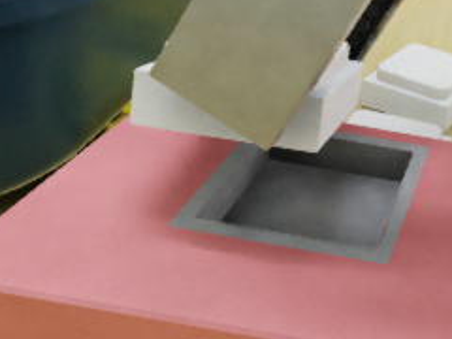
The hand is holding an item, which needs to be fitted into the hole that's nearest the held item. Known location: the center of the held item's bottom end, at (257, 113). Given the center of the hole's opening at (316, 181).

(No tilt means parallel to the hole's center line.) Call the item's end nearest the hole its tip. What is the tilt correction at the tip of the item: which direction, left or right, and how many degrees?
Right, 4°

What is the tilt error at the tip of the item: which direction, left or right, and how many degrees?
Left, 4°

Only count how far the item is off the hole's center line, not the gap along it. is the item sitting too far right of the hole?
no

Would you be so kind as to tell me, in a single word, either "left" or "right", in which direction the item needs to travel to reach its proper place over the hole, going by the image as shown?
right

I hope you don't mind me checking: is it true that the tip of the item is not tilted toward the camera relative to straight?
No

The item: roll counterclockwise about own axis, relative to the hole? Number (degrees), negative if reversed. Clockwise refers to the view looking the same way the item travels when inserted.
3

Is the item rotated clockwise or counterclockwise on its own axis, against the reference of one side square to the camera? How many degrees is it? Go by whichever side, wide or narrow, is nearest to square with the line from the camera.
clockwise, 18 degrees

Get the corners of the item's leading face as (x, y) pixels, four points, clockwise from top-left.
(128, 124), (210, 82), (357, 105), (316, 153)

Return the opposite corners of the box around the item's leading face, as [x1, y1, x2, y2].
[128, 82, 357, 153]

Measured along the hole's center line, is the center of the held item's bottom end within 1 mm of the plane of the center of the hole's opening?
no

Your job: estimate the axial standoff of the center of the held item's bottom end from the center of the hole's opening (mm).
13.5 mm

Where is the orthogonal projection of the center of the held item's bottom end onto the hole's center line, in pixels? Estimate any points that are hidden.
(320, 122)

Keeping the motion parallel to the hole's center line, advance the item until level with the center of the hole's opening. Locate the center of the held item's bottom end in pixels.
(255, 173)

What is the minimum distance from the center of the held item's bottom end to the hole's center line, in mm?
11.7 mm
